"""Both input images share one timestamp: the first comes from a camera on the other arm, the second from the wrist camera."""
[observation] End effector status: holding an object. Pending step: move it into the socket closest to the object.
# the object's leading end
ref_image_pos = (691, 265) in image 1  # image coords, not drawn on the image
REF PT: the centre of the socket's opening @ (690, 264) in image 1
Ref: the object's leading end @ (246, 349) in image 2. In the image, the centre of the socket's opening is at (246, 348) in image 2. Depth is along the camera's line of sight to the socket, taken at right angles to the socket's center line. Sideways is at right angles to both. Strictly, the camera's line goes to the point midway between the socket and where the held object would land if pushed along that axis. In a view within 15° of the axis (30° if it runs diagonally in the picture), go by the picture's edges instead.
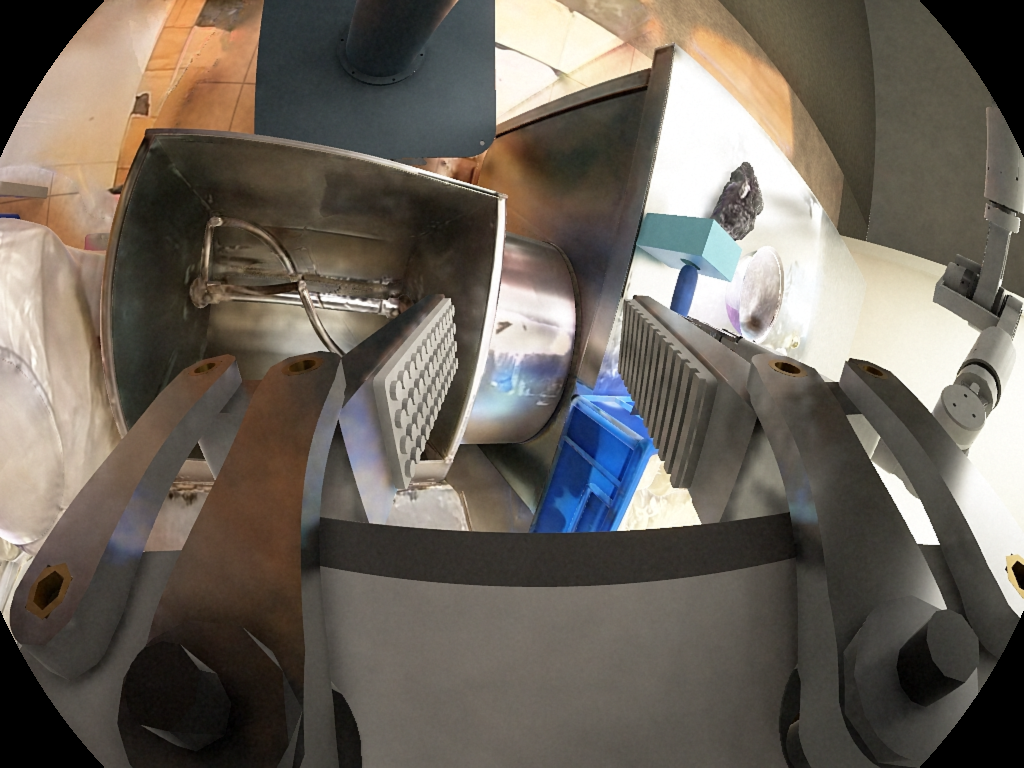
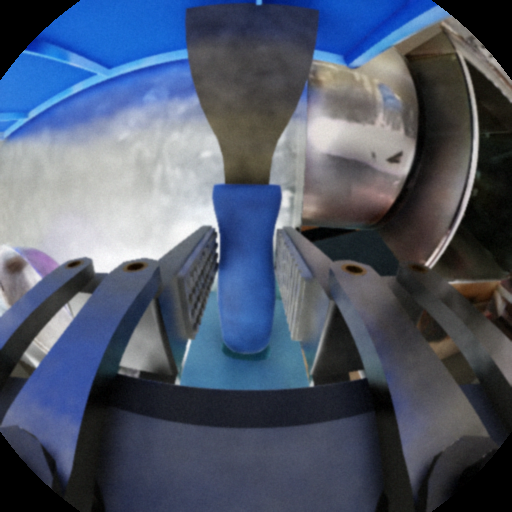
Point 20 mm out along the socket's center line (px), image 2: (250, 328)
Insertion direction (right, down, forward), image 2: [-0.16, 0.89, 0.42]
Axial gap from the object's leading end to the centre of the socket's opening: 1.6 mm
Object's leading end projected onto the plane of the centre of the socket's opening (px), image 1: (691, 264)
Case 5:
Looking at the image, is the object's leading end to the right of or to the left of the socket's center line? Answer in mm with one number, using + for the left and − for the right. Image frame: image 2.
-0.4
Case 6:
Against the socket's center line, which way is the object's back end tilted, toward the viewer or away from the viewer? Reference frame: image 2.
Toward
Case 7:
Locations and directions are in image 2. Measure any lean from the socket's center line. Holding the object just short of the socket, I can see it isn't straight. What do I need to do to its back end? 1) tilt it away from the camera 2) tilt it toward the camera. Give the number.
1
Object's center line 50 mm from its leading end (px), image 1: (681, 303)
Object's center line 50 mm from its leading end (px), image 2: (246, 289)
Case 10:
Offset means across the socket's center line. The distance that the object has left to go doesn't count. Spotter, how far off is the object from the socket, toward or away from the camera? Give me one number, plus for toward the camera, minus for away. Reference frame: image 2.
+1.8 mm
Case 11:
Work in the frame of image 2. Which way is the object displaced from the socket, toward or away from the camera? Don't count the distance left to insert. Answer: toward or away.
toward
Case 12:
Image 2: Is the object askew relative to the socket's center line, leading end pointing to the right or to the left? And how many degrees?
Right, 7.9 deg
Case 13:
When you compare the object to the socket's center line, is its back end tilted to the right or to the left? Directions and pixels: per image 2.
Left
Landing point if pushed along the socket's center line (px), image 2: (246, 350)
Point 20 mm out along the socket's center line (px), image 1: (685, 278)
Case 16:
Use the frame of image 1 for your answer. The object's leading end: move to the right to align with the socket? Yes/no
No
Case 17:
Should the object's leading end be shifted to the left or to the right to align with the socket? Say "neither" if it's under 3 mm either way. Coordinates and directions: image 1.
neither
